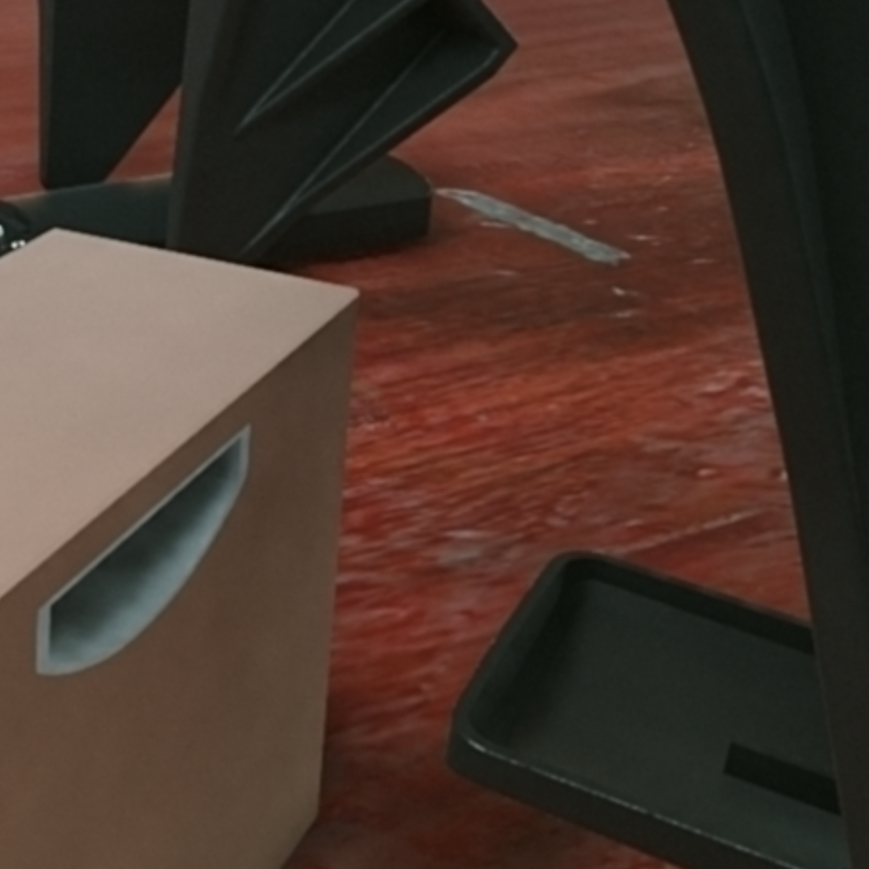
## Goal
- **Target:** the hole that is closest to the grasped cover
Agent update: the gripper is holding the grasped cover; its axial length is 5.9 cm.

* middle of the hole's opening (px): (152, 565)
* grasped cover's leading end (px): (494, 664)
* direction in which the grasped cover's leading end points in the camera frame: [-0.88, -0.24, 0.42]
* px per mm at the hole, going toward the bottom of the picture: 11.4
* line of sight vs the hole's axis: 69 degrees
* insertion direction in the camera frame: [-0.89, -0.16, 0.44]
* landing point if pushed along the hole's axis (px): (153, 569)
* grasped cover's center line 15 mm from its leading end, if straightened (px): (679, 716)

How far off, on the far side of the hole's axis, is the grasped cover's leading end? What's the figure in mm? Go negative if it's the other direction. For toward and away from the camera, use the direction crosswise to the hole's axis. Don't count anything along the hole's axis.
0.5

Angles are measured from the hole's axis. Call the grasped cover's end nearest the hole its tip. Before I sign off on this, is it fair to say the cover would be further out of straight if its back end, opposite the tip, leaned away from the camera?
Yes

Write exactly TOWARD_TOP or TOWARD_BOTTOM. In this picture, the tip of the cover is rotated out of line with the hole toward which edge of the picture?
TOWARD_TOP
